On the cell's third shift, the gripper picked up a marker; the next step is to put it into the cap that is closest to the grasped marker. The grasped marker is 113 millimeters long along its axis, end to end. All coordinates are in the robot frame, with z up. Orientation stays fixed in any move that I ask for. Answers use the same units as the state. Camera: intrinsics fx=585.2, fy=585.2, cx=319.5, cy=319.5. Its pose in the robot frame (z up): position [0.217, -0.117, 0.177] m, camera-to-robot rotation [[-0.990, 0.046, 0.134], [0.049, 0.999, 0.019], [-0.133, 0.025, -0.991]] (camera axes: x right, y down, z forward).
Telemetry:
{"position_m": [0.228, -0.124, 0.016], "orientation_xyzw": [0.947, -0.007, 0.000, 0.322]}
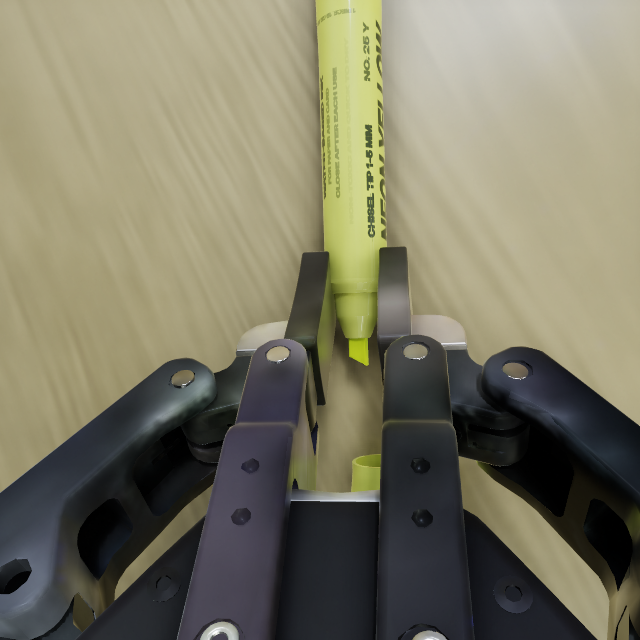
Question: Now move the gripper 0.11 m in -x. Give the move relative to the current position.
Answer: [-0.110, 0.000, 0.000]

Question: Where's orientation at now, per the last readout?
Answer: [0.947, -0.007, 0.000, 0.322]

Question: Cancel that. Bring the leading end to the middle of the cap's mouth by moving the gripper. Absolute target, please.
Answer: [0.225, -0.097, 0.014]
